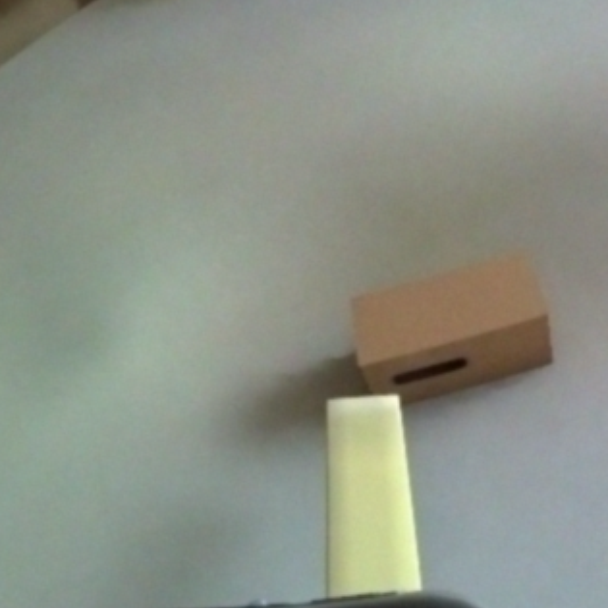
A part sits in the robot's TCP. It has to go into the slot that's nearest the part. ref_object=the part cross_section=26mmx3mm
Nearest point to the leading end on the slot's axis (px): (438, 410)
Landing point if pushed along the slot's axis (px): (357, 359)
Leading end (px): (362, 400)
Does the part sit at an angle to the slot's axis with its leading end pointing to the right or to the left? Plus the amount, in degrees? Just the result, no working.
Right, 1.3°
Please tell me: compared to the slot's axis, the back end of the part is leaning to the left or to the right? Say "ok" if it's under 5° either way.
ok
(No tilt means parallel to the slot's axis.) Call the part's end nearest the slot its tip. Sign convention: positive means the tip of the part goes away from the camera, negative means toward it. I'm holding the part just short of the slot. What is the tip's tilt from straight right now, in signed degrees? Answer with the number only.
12.0
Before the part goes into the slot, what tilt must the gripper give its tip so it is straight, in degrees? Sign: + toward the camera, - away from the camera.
+12.0°
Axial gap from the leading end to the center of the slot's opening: 19 mm
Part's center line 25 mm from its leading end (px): (365, 449)
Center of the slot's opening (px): (429, 371)
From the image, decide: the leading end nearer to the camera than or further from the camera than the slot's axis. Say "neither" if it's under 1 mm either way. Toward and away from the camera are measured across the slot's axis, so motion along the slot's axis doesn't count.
Nearer
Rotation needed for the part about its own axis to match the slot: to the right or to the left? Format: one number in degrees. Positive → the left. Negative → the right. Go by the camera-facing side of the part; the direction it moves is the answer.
+13.1
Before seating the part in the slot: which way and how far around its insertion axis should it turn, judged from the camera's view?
counterclockwise 13.1°
